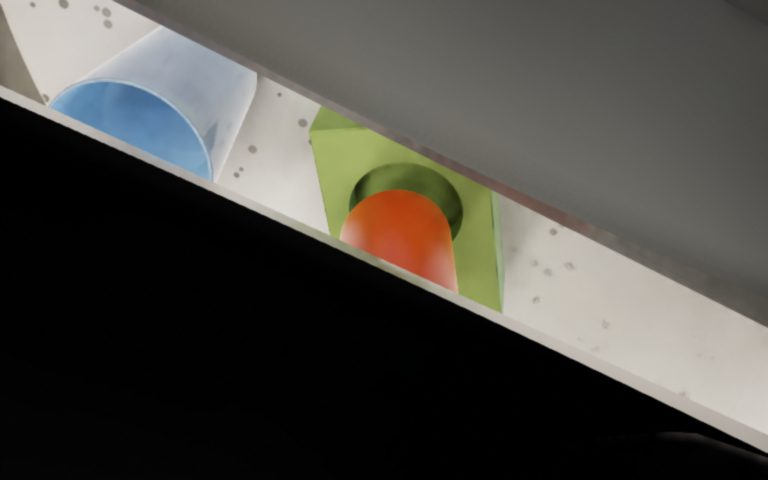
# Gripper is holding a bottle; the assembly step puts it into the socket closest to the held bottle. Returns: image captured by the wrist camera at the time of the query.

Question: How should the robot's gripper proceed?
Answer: Swing the bottle's rear end 9° left and 12° away from the camera, pivoting on its leading end. Shift the bottle 1.1 mm right and 5.7 mm towards the camera. Then slide it straight in.
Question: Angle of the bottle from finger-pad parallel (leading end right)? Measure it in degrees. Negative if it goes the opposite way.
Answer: -2
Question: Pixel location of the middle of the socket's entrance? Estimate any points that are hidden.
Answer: [405, 212]
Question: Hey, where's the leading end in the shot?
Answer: [395, 239]
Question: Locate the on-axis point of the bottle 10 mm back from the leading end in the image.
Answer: [397, 253]
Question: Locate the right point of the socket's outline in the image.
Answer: [461, 225]
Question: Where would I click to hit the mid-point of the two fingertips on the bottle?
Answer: [402, 314]
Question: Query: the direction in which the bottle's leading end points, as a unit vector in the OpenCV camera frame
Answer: [-0.04, -0.40, 0.91]
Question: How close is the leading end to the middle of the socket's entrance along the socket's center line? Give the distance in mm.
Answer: 7.6 mm
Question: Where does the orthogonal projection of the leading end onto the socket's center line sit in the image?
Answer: [402, 225]
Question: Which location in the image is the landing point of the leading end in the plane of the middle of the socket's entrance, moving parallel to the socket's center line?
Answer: [398, 226]
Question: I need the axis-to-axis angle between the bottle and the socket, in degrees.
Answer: 14
